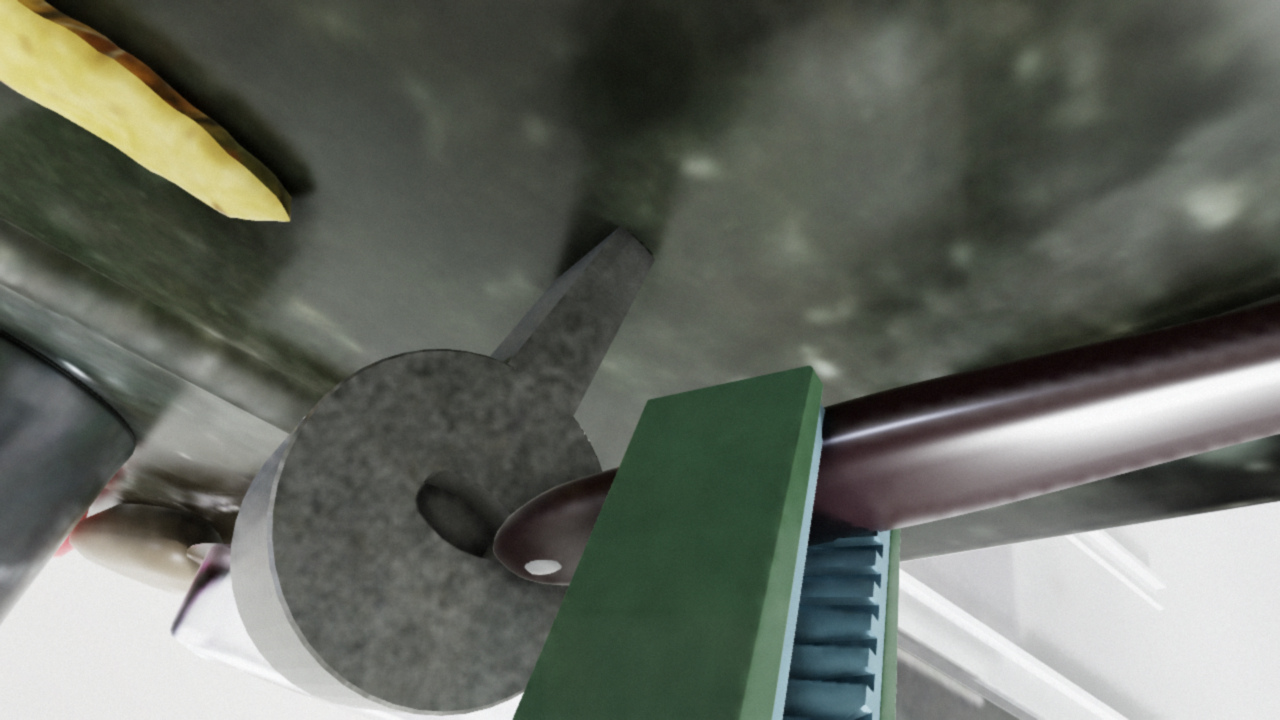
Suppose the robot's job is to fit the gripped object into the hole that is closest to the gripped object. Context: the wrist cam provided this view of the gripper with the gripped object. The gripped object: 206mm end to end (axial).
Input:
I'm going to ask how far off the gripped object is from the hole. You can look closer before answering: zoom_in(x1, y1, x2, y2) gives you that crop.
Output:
zoom_in(360, 430, 640, 710)
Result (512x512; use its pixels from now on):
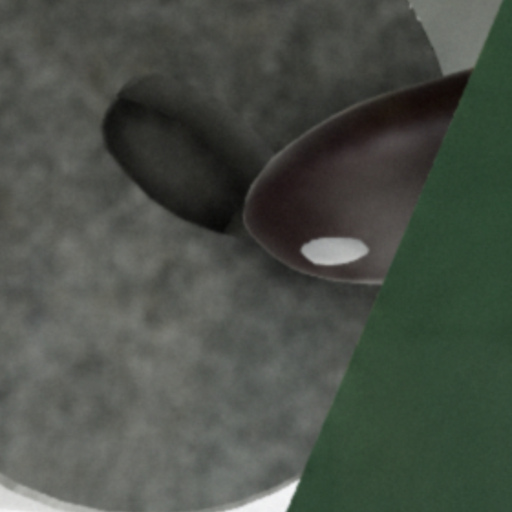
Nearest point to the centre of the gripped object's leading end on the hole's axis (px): (217, 146)
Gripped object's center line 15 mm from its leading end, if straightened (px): (351, 204)
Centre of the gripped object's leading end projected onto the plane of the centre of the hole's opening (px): (245, 235)
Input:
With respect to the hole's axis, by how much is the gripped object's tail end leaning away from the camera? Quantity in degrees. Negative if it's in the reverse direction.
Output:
19
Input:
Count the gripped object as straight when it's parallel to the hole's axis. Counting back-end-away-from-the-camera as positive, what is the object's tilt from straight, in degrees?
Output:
19 degrees
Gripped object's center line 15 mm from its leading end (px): (396, 197)
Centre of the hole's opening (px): (196, 155)
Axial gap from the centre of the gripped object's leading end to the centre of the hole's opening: 5 mm
